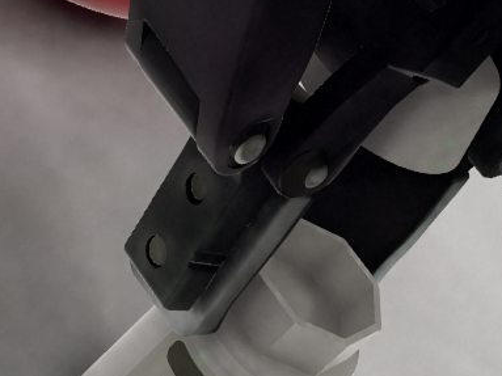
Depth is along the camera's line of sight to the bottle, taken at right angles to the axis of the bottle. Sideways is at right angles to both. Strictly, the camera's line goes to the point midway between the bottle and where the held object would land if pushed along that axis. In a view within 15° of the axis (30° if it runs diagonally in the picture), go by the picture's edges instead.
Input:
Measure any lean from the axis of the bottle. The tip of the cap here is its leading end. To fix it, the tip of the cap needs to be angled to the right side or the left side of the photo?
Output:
It needs to be angled to the left side.
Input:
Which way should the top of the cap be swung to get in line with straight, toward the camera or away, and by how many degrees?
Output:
Toward the camera, 3.5°
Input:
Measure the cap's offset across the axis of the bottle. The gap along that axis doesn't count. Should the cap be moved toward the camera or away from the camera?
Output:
toward the camera
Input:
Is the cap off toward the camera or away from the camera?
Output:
away from the camera
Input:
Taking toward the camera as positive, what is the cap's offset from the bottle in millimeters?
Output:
-8.2 mm
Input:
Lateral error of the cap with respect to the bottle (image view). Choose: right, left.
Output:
Left
